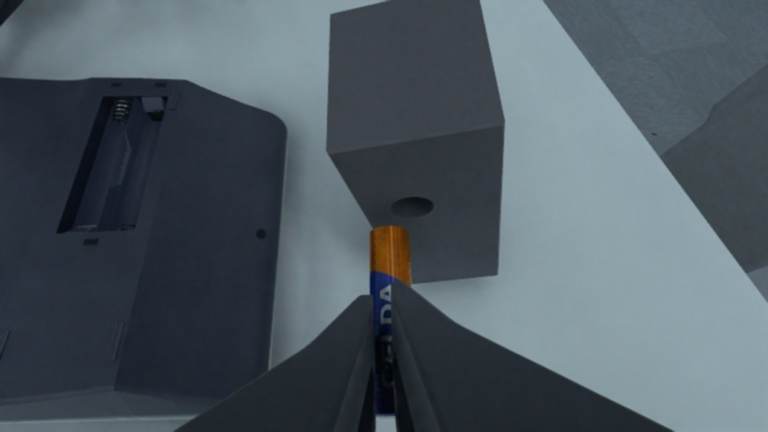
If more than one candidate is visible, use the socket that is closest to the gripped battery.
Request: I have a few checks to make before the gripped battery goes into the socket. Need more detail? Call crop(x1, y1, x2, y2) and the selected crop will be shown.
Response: crop(320, 160, 460, 300)
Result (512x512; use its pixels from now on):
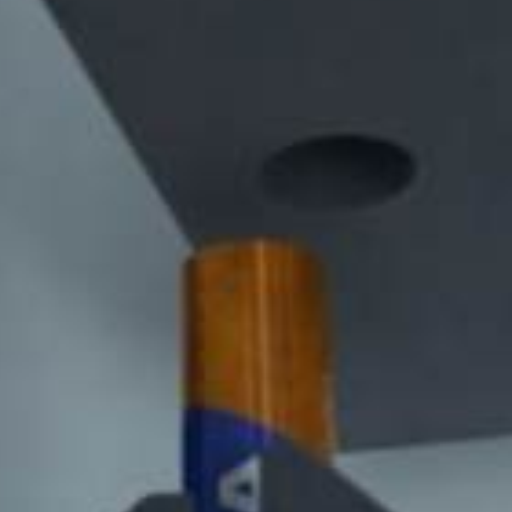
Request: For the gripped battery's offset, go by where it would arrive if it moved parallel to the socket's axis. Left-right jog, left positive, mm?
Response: -6.4 mm
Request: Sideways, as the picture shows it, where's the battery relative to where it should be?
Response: Too far left
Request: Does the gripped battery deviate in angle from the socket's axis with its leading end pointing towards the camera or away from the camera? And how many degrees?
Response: 0 deg
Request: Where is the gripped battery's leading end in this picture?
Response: [251, 253]
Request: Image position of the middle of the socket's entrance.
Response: [336, 174]
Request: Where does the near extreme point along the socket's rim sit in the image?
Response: [336, 135]
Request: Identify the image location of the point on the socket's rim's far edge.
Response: [336, 210]
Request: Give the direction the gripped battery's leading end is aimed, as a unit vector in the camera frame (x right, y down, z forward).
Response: [-0.02, -0.89, 0.45]
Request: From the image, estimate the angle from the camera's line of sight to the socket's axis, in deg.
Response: 62 deg
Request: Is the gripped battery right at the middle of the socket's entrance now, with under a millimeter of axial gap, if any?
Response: no
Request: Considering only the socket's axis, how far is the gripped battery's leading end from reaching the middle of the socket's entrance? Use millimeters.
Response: 5.1 mm
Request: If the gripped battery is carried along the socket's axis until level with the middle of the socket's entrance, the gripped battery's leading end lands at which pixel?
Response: [248, 189]
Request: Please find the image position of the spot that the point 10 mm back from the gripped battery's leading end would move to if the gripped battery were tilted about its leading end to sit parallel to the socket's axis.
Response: [257, 386]
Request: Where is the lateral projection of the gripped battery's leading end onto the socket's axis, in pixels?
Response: [341, 239]
